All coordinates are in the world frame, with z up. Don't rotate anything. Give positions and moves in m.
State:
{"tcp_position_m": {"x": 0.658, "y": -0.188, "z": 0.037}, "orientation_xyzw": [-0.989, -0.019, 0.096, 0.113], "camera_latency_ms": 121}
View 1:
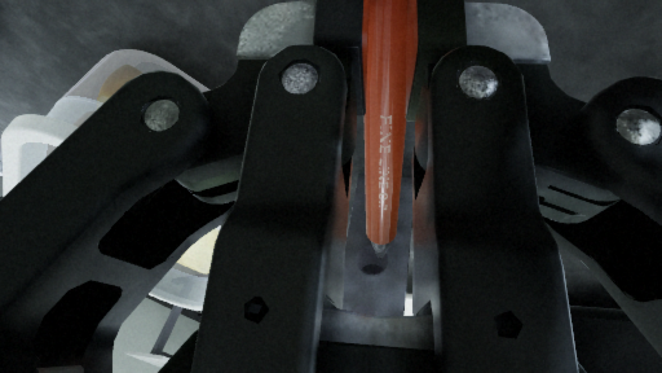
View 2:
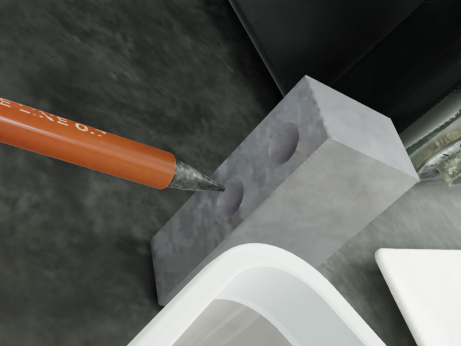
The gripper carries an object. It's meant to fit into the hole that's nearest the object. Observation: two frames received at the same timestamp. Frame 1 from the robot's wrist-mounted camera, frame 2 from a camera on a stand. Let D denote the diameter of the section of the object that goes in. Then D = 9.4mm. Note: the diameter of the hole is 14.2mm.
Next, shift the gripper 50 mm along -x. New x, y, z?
{"x": 0.608, "y": -0.188, "z": 0.037}
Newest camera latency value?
121 ms
